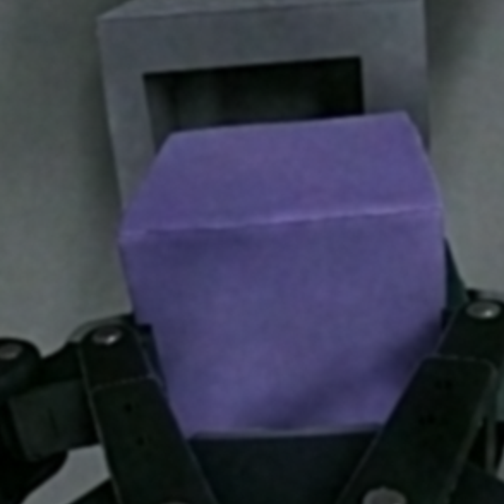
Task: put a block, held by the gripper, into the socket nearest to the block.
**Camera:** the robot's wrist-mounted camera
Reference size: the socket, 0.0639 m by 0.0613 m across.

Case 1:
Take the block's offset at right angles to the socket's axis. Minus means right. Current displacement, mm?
-13.7 mm
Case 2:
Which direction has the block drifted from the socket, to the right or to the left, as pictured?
It has drifted to the right.
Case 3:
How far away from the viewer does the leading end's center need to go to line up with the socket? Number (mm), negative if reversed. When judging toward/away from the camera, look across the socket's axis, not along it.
-4.2
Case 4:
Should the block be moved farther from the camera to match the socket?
No
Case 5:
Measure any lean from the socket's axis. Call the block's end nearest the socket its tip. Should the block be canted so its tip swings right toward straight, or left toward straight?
Right
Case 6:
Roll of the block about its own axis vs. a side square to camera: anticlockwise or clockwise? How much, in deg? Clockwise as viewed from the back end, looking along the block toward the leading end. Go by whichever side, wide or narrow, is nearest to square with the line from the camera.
Anticlockwise, 4.7°
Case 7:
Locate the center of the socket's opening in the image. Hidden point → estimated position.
(260, 164)
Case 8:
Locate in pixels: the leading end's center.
(296, 221)
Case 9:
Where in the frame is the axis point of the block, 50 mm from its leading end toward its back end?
(296, 324)
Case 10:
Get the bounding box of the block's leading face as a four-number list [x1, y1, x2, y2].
[169, 109, 411, 317]
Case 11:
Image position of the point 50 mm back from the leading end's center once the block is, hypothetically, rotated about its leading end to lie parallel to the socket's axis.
(276, 321)
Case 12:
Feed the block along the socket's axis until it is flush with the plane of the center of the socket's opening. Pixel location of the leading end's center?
(302, 189)
